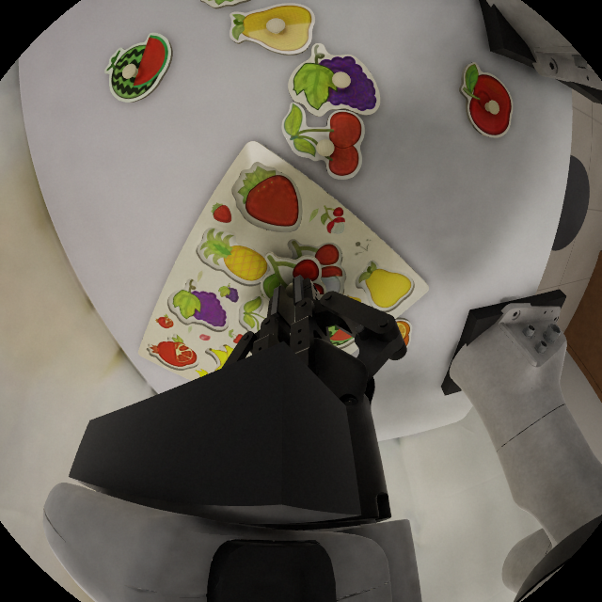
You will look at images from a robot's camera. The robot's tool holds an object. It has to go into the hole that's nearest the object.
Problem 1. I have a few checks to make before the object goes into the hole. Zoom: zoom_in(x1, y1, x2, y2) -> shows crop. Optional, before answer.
zoom_in(200, 190, 360, 350)
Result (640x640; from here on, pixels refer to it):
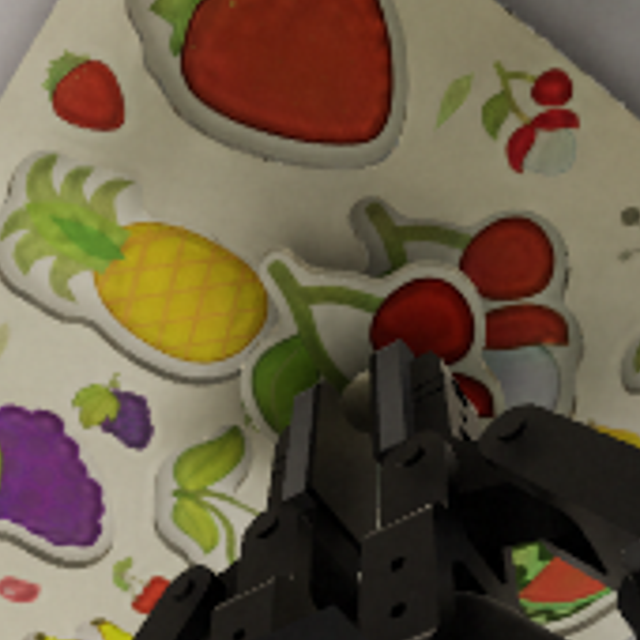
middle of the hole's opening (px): (458, 337)
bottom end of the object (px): (374, 391)
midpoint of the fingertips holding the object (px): (373, 418)
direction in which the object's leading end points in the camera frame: [0.00, -0.55, 0.84]
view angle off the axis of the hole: 31°
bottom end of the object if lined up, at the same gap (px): (463, 370)

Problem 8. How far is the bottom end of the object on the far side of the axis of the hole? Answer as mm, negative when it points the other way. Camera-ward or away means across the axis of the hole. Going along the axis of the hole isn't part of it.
3

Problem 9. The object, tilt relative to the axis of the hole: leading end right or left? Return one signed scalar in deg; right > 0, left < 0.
2

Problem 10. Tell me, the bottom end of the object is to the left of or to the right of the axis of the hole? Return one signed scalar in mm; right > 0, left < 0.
-20

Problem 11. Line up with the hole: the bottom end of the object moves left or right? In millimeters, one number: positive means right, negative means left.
20

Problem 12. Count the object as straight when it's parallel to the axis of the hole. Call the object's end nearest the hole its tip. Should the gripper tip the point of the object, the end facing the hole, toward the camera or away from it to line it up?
Toward the camera
